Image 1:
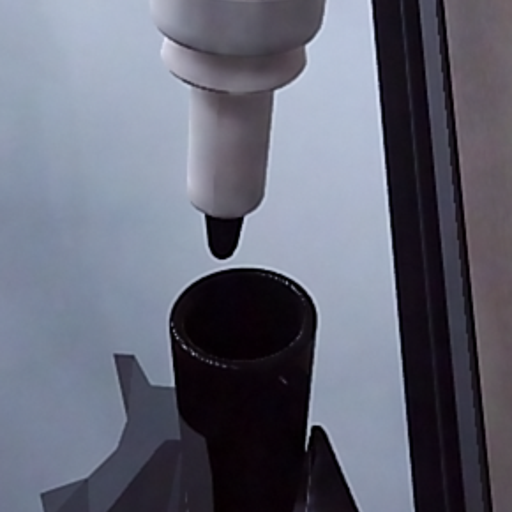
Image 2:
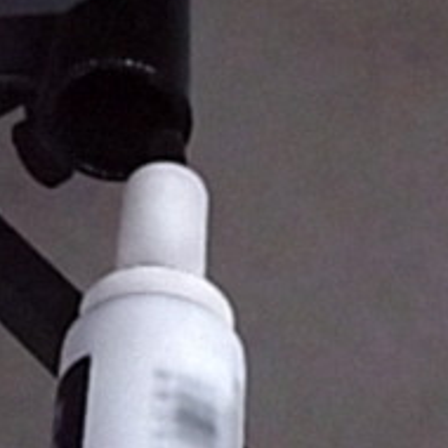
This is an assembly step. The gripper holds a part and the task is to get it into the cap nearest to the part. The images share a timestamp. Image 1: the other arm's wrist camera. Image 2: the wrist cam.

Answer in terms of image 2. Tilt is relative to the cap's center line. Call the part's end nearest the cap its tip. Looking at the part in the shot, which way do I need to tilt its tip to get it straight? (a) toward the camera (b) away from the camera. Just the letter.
b
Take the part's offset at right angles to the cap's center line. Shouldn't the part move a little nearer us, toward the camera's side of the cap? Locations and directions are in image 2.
No
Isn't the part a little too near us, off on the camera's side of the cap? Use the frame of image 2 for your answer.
Yes
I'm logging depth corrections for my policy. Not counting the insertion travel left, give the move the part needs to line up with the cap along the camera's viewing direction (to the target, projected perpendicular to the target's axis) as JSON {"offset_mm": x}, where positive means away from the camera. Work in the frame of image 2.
{"offset_mm": 1.9}
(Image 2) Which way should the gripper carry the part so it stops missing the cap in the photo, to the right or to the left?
It should carry it to the left.
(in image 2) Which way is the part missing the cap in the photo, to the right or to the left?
It's missing it to the right.
